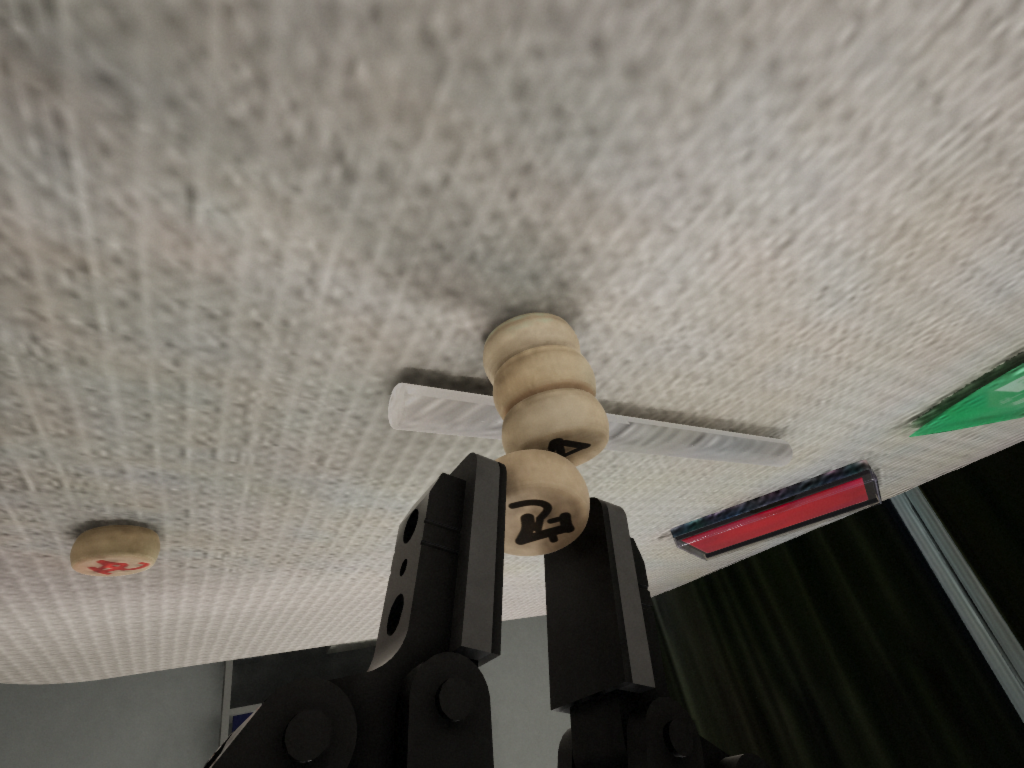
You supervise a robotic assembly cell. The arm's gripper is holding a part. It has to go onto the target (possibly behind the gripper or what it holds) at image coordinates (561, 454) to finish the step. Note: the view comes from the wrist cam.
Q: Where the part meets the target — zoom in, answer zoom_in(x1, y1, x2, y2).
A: zoom_in(350, 310, 700, 660)
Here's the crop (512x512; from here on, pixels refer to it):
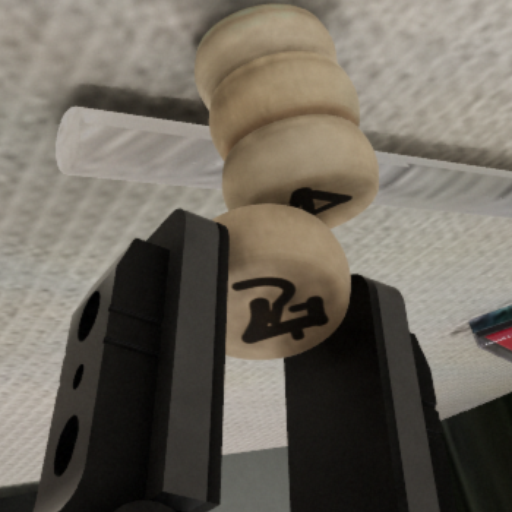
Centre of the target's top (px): (308,210)
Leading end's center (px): (260,255)
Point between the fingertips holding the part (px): (259,318)
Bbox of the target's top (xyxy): [236, 174, 380, 242]
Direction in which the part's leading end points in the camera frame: [-0.07, -0.59, 0.80]
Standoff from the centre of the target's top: 5 mm
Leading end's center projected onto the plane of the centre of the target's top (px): (252,222)
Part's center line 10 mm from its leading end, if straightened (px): (275,318)
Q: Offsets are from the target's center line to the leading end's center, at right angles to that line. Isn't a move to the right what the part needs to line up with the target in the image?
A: Yes
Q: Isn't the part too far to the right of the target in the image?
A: No
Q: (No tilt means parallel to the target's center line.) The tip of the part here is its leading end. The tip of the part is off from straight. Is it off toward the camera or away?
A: away
